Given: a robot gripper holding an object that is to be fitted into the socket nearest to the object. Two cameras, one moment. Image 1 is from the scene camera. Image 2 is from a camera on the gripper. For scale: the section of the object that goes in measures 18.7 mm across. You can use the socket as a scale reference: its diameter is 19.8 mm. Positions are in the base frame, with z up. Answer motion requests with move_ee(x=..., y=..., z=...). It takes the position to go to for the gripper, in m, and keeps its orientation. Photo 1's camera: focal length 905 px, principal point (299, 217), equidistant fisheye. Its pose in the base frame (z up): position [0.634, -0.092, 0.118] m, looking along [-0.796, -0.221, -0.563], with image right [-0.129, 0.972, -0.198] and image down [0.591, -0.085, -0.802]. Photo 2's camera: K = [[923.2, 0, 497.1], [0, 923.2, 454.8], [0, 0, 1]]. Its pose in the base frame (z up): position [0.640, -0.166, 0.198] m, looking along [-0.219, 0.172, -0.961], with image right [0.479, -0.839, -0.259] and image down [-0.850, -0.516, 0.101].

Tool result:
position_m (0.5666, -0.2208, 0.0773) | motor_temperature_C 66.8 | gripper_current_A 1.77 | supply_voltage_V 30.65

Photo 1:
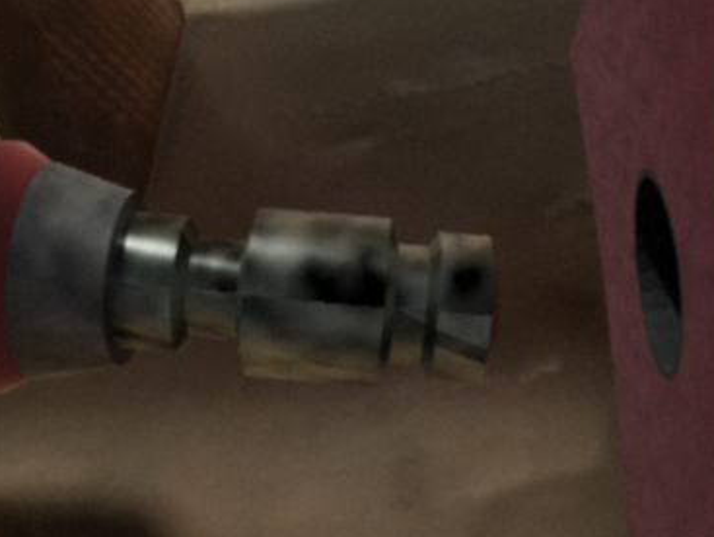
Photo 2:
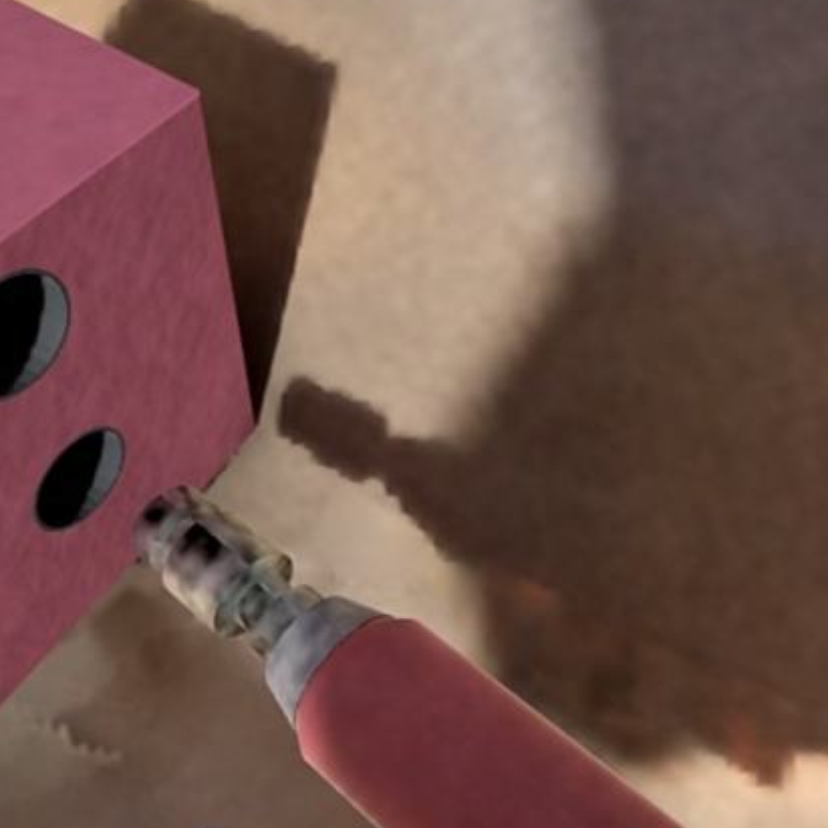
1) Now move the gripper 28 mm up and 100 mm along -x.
move_ee(x=0.4666, y=-0.2208, z=0.1053)

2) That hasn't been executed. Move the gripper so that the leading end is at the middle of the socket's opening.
move_ee(x=0.5644, y=-0.2037, z=0.0785)
